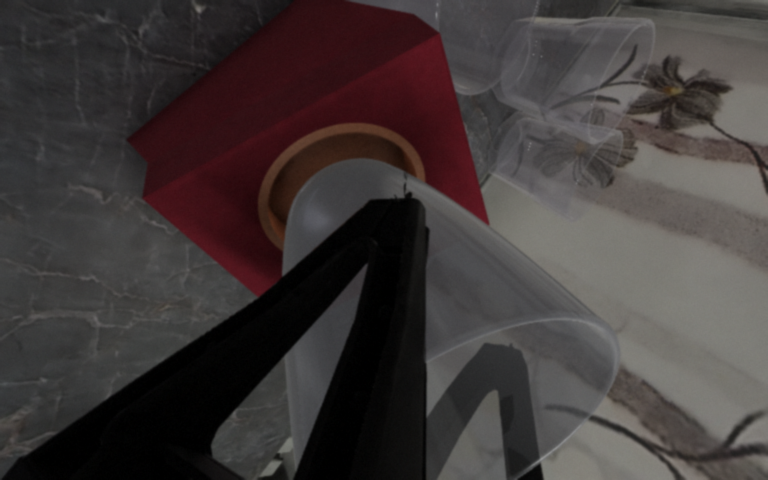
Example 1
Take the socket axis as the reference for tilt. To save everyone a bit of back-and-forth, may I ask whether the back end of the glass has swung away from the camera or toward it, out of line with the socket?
Toward
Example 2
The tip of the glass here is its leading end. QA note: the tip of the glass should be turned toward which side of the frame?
Right
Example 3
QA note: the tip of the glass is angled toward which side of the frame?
Left
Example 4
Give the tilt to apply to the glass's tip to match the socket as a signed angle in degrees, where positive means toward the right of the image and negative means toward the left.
+3°
